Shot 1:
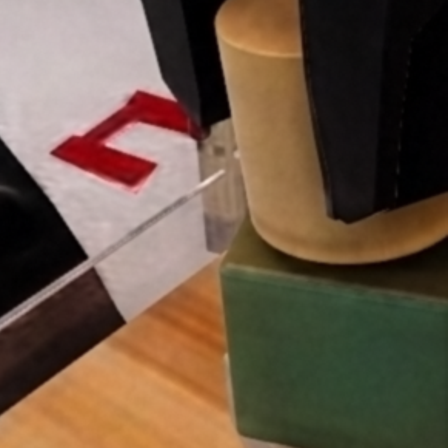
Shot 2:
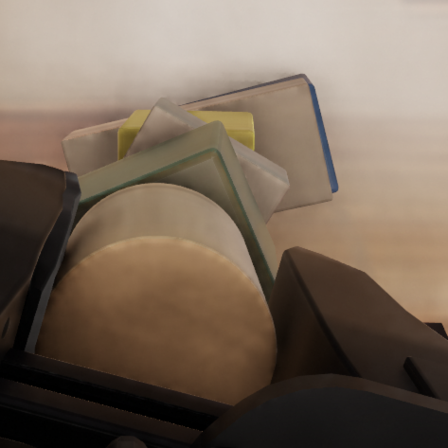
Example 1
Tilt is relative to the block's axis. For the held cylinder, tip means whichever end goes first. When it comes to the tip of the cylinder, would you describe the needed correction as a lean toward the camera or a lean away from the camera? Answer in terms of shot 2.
Toward

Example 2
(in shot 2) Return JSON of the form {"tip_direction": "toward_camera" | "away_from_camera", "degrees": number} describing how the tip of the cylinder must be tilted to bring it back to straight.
{"tip_direction": "toward_camera", "degrees": 2}

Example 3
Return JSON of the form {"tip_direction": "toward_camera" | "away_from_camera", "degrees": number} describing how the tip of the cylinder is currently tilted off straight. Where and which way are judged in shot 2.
{"tip_direction": "away_from_camera", "degrees": 2}

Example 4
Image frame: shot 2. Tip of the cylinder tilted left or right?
Left

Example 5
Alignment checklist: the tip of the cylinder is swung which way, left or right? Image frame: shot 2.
left

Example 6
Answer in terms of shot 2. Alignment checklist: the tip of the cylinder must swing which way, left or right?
right
